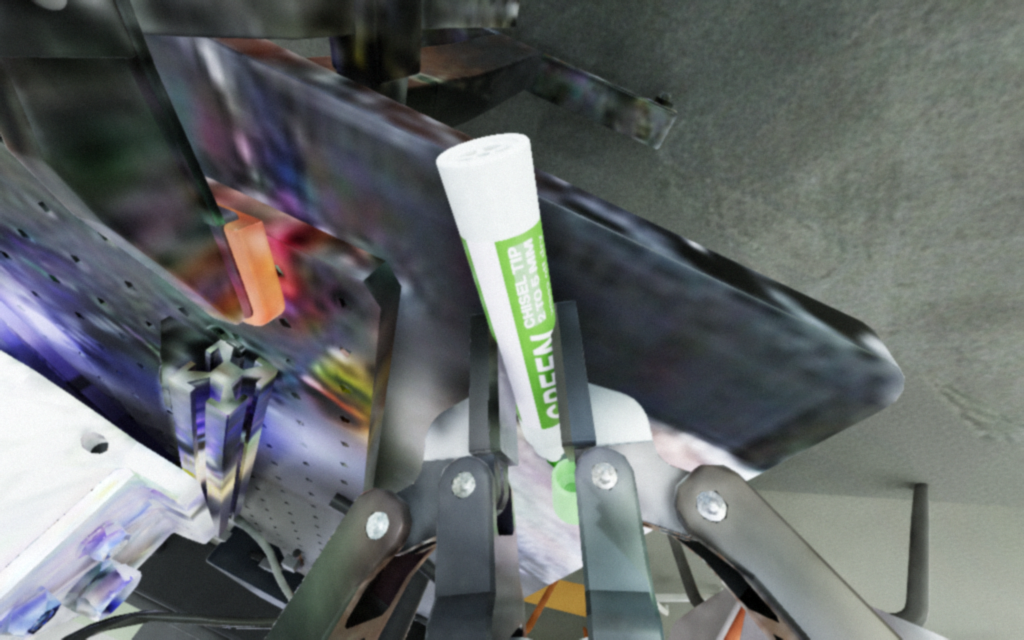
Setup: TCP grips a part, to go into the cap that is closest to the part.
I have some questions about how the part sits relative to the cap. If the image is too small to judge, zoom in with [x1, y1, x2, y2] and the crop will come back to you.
[480, 410, 630, 560]
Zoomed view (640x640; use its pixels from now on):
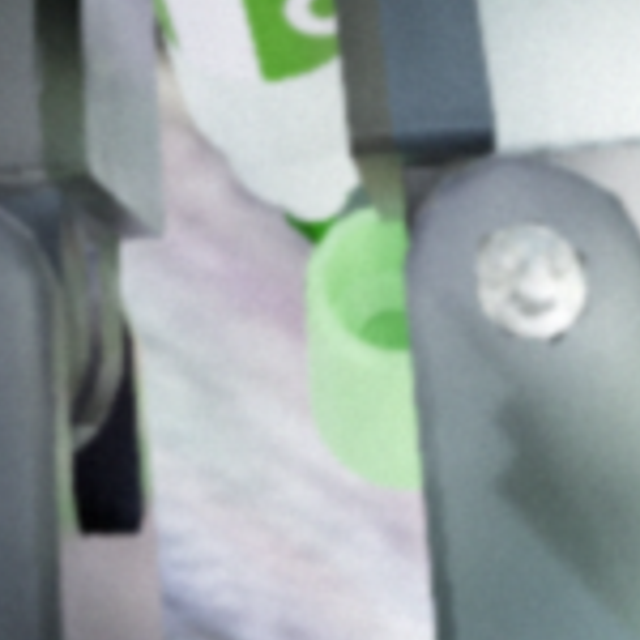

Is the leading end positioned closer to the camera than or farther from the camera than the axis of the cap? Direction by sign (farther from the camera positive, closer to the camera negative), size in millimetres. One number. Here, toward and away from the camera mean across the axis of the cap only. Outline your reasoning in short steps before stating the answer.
Leading end at (315, 221), cap at (394, 283)
Gap along the axis ≈ 15.5 mm
Pushed straight in, it lands at (323, 312)
Its miss has a component of 27.5 px closer to the camera
Scale that way ≈ 9.94 px/mm
Offset = 27.5 / 9.94 = 2.8 mm
=> -2.8

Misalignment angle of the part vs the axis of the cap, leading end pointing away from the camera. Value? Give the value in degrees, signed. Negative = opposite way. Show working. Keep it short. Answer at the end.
Leading end at (315, 221)
20 mm back along its center line: (284, 91)
If it were straight, that would be at (303, 84)
The difference has a component of 6.5 px closer to the camera
At about 10.34 px/mm, that's 6.5 / 10.34 = 0.6 mm
Its rear end leans asin(0.6 / 20) = 2° that way, so its leading end points farther from the camera
=> 2

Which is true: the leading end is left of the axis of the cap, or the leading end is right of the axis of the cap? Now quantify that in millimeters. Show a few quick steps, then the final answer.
Leading end at (315, 221), cap at (394, 283)
Gap along the axis ≈ 15.5 mm
Pushed straight in, it lands at (323, 312)
Its miss has a component of 72.3 px left
Scale that way ≈ 10.51 px/mm
Offset = 72.3 / 10.51 = 6.9 mm
=> Left, 6.9 mm

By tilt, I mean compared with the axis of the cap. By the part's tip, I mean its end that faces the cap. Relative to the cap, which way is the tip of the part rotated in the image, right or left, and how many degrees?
Right, 4 degrees

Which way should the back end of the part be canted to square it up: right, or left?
It should be canted right.

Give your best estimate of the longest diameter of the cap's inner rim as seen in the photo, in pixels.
142 px

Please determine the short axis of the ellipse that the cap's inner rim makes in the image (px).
130 px

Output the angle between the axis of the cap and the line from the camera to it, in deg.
30°

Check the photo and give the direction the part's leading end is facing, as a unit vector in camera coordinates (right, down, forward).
[0.20, 0.76, 0.61]
